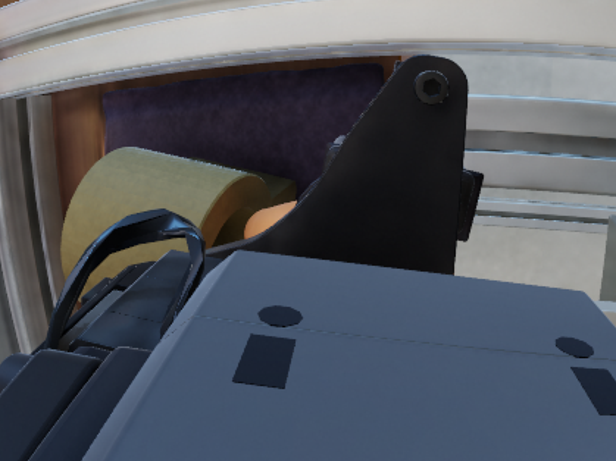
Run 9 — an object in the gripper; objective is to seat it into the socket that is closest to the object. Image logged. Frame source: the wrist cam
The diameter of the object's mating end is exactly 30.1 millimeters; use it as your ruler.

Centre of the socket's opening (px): x=233, y=264
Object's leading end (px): x=248, y=229
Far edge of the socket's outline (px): x=255, y=269
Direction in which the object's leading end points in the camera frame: [-0.93, -0.24, 0.29]
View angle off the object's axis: 60.2 degrees
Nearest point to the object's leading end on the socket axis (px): x=247, y=269
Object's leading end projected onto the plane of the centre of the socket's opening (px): x=233, y=224
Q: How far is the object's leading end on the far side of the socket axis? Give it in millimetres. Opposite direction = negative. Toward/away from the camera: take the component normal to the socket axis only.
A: -8
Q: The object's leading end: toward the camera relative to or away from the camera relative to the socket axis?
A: Toward
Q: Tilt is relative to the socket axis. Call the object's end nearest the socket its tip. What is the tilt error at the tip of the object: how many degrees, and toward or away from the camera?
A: 6.1° away from the camera
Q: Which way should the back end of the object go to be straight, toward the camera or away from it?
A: Away from the camera, by 6.1°.
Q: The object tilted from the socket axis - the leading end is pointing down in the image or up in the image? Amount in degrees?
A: Down, 1.4 degrees
